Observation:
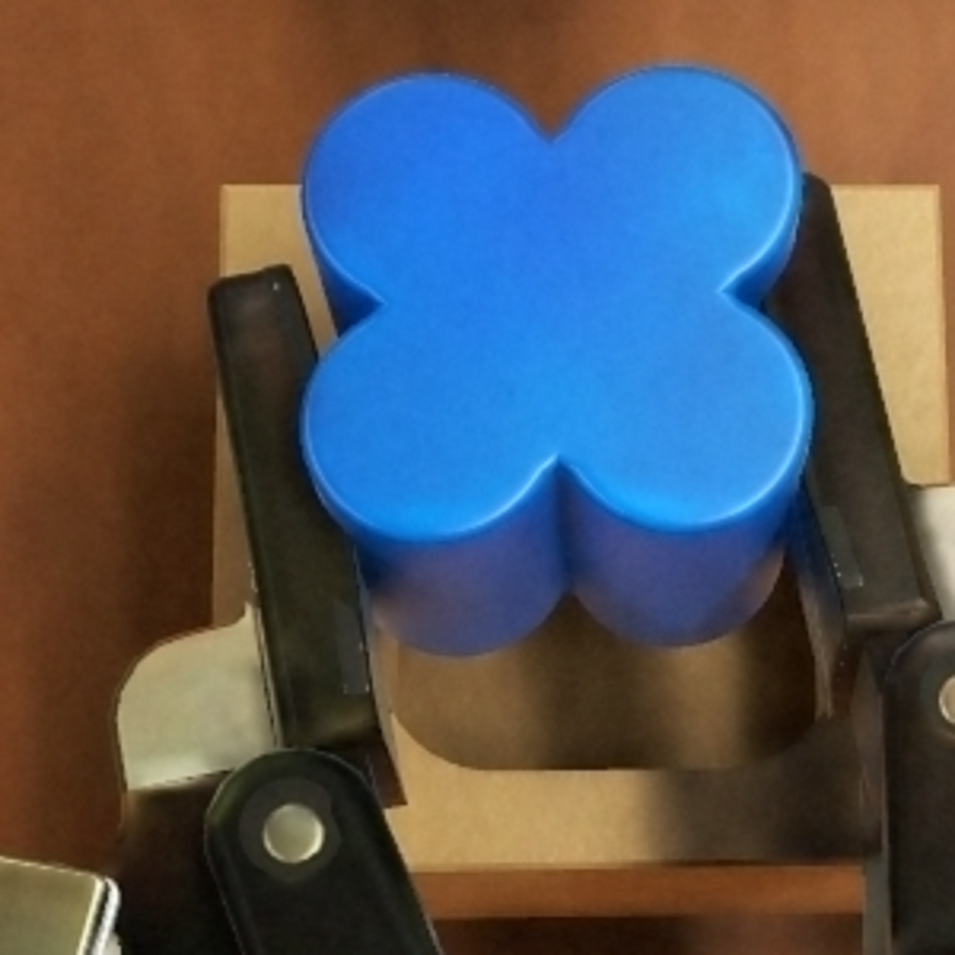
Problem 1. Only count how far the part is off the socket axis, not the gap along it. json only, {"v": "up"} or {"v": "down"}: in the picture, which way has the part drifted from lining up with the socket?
{"v": "up"}

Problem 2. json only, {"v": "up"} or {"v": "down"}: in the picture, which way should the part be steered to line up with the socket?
{"v": "down"}

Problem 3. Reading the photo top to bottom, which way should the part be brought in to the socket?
Toward the bottom

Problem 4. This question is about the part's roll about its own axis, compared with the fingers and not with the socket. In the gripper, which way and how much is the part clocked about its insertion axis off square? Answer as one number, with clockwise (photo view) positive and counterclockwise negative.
9°

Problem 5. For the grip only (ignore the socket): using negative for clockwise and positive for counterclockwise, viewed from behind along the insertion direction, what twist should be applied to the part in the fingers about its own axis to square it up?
9°

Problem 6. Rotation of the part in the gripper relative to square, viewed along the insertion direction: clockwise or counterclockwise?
Clockwise

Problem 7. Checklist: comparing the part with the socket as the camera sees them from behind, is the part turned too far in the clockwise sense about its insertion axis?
No

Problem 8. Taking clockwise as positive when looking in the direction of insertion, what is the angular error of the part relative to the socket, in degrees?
-2°

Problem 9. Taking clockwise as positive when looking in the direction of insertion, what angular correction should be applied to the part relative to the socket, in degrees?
2°

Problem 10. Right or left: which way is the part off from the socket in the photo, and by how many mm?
Left, 3.9 mm
